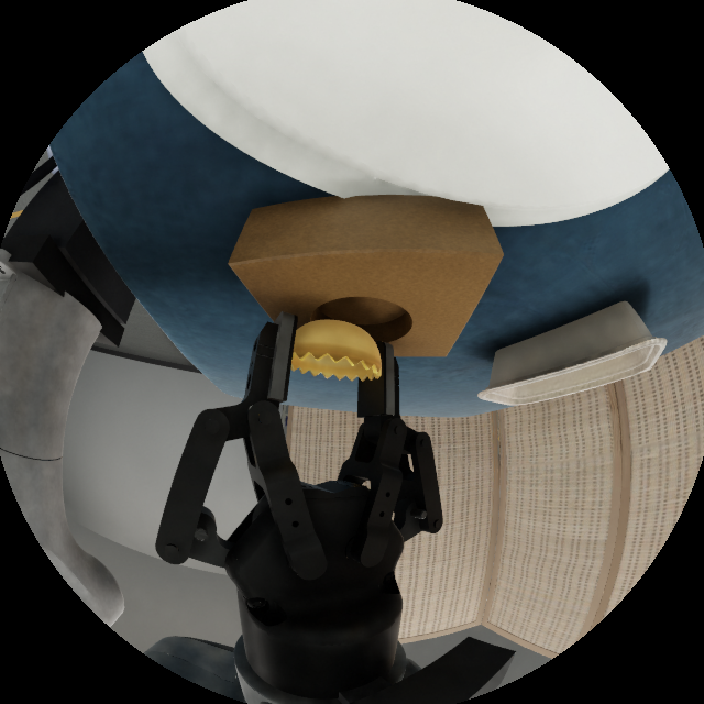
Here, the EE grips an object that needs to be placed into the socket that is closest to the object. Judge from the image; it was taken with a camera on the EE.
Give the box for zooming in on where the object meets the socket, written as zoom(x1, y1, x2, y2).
zoom(220, 200, 460, 440)
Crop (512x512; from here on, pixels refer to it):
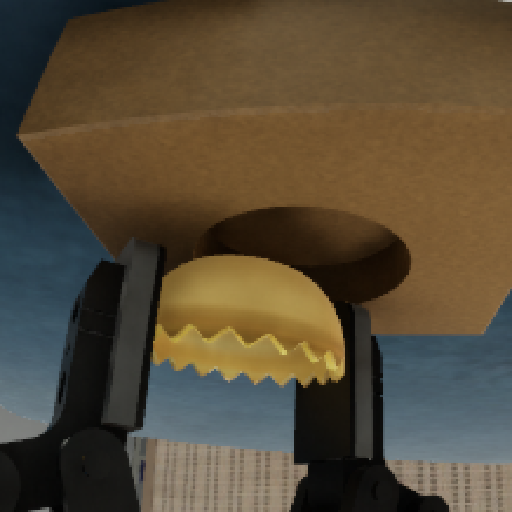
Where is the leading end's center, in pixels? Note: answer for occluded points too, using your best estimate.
(248, 274)
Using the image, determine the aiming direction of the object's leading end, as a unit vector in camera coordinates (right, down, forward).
[0.11, -0.96, 0.26]
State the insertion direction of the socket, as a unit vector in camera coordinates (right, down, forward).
[0.05, -0.93, 0.36]
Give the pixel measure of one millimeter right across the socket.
4.4
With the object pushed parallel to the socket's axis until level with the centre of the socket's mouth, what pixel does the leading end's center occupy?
(249, 266)
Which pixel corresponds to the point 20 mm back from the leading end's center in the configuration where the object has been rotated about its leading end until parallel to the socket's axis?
(241, 358)
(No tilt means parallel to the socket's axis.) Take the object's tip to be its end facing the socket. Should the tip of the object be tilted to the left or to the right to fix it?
The tip should be tilted to the left.
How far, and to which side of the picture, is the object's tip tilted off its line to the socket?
3° to the right
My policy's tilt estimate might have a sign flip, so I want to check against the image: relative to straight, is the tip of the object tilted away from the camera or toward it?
The tip is tilted toward the camera.
